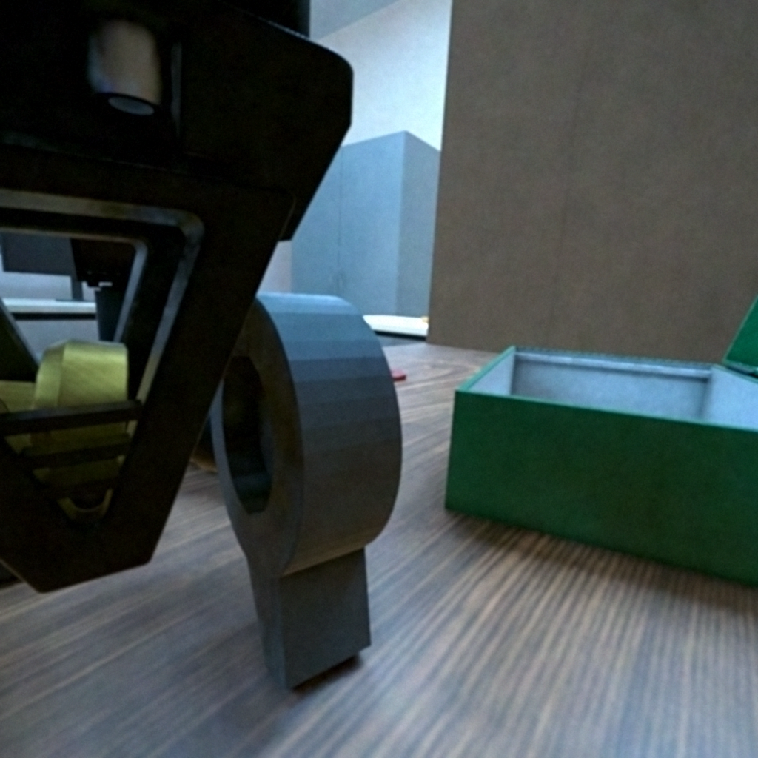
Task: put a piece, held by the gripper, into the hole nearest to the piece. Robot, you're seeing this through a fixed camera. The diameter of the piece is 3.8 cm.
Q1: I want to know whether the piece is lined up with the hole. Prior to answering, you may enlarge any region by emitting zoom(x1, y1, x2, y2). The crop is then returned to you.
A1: zoom(0, 200, 450, 650)
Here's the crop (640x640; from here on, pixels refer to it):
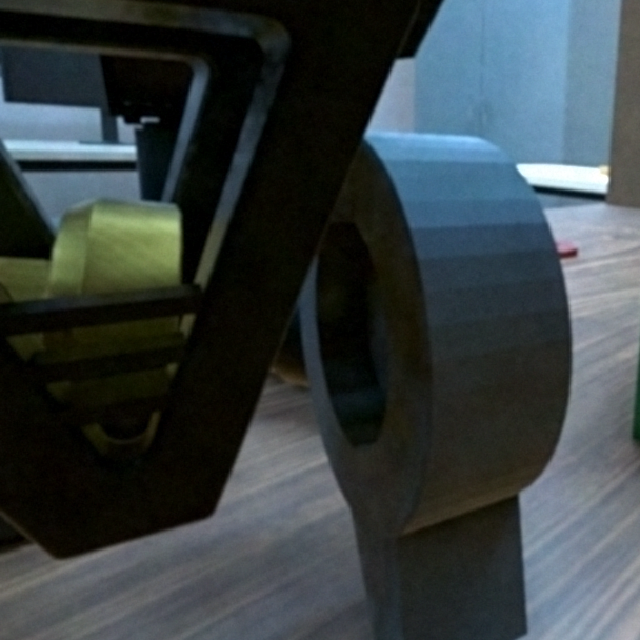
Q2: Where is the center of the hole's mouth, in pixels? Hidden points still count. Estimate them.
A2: [345, 331]
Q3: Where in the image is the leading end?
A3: [163, 344]
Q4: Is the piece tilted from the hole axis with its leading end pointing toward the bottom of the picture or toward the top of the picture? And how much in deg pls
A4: 8.3 deg down
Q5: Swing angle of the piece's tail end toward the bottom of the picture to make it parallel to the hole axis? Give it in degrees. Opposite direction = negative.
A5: 8.3
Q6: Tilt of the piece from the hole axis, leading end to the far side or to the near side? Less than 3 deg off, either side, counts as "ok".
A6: ok
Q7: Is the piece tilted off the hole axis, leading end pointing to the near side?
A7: no
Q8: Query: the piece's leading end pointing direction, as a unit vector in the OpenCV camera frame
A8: [0.81, 0.08, 0.58]
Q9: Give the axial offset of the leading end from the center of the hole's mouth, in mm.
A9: 26.8
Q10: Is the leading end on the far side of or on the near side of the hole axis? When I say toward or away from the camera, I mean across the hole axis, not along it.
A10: near side
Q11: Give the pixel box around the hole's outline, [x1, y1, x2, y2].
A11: [314, 214, 388, 452]
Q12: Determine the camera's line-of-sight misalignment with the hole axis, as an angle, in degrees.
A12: 74.2
